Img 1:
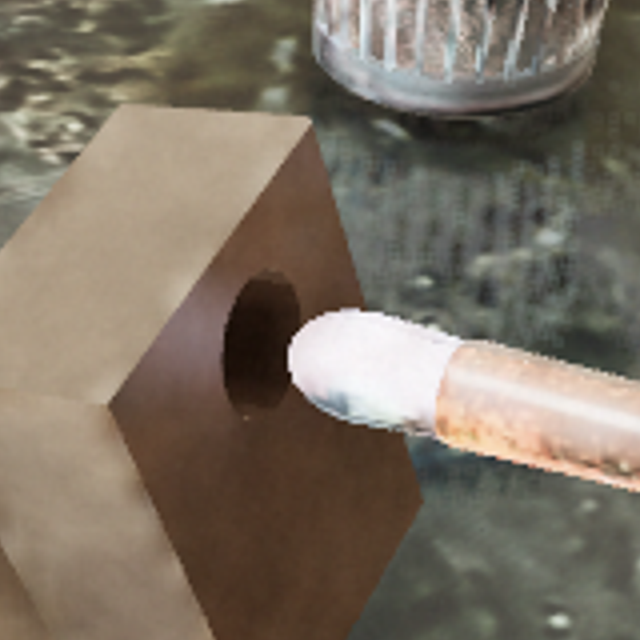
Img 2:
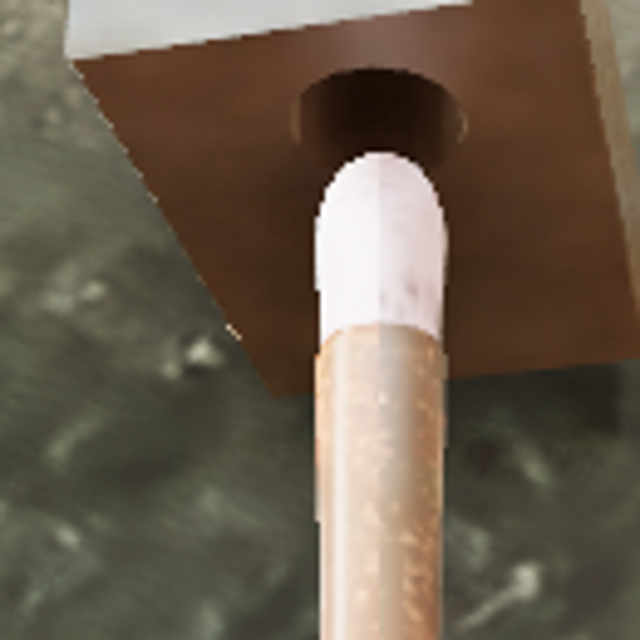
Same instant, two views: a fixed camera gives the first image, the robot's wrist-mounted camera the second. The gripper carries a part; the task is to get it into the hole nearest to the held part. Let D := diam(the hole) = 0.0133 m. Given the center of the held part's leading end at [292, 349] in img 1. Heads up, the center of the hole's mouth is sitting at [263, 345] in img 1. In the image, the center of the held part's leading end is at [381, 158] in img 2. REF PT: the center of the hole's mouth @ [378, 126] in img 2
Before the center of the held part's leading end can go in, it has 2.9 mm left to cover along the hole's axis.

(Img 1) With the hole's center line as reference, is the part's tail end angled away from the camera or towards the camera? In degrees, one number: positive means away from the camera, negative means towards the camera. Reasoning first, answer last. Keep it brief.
Leading end at [292, 349]
20 mm back along its center line: [505, 403]
If it were straight, that would be at [503, 381]
The difference has a component of 7.0 px away from the camera
At about 4.7 px/mm, that's 7.0 / 4.7 = 1.5 mm
Its tail end leans asin(1.5 / 20) = 4° that way, so its leading end points towards the camera
Answer: 4

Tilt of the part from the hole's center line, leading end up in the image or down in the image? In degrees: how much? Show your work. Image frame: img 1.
Leading end at [292, 349]
20 mm back along its center line: [505, 403]
If it were straight, that would be at [503, 381]
The difference has a component of 21.6 px down in the image
At about 12.24 px/mm, that's 21.6 / 12.24 = 1.8 mm
Its tail end leans asin(1.8 / 20) = 5° that way, so its leading end points up in the image
Answer: Up, 5°
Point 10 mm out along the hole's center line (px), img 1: [362, 360]
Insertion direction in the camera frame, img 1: [-0.84, -0.18, 0.51]
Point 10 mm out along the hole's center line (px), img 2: [375, 236]
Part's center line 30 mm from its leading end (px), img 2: [380, 538]
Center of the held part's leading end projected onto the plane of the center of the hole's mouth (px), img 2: [382, 128]
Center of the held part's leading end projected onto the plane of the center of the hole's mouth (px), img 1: [265, 345]

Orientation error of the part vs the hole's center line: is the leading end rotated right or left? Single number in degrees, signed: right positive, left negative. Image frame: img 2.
-1

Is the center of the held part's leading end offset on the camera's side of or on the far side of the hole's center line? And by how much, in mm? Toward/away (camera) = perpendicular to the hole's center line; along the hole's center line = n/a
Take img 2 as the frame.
Far side, 0.2 mm
